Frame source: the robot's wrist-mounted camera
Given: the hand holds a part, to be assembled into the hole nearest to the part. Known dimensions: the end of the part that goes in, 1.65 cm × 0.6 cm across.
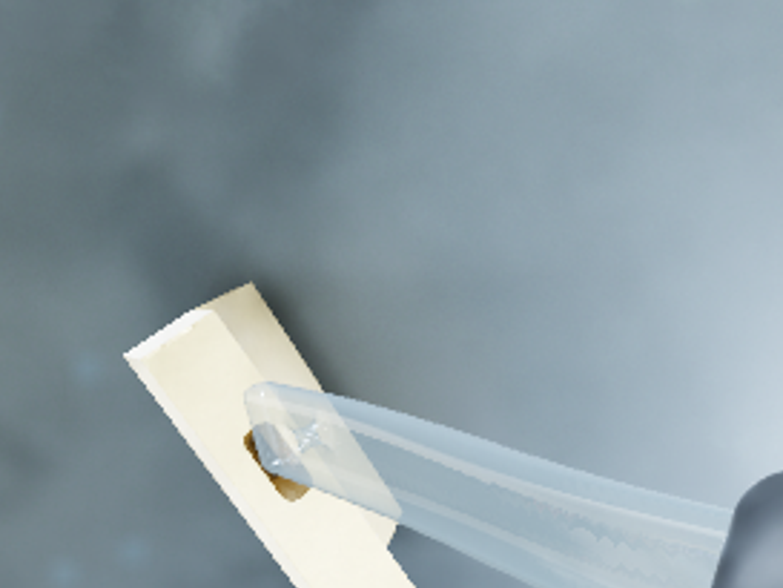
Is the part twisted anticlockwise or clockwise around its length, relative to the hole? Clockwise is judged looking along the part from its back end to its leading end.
clockwise

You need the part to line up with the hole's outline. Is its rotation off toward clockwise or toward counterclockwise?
It's off toward clockwise.

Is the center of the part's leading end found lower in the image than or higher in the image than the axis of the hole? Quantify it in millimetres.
9 mm higher

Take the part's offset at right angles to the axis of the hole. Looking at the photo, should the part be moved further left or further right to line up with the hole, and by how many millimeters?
Further right, 7 mm

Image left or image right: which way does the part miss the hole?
Image left

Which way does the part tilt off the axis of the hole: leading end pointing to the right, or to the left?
left

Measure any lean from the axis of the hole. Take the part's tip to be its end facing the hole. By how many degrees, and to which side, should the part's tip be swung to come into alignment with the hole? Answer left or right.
8 degrees, right

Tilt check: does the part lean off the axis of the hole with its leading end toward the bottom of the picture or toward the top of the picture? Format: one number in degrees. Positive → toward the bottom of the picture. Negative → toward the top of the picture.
-1

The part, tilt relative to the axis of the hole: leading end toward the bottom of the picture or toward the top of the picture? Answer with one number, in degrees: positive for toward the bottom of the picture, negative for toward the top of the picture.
-1
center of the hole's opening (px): x=278, y=461
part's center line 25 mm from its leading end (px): x=317, y=438

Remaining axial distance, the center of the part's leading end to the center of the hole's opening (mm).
Unclear when looking along the axis: probably 15 to 42 mm. A look from the side would help.
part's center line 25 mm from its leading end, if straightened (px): x=295, y=436
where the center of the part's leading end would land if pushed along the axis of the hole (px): x=243, y=417
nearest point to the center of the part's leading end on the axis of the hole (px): x=302, y=472
